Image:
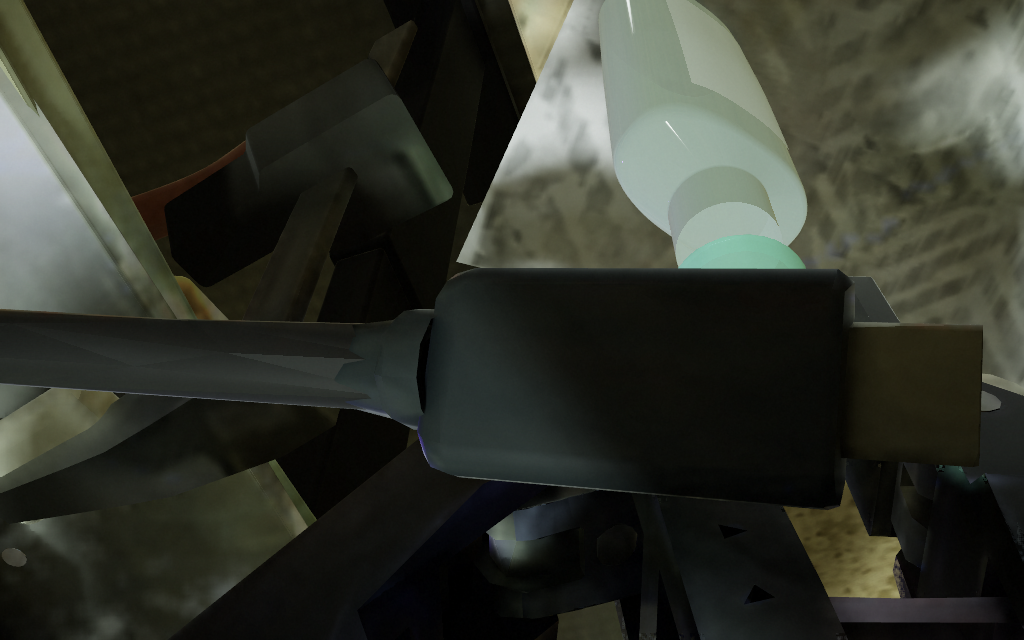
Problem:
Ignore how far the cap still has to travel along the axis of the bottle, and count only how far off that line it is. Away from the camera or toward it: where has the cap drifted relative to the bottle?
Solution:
Away from it

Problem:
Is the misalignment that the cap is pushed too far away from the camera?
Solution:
Yes
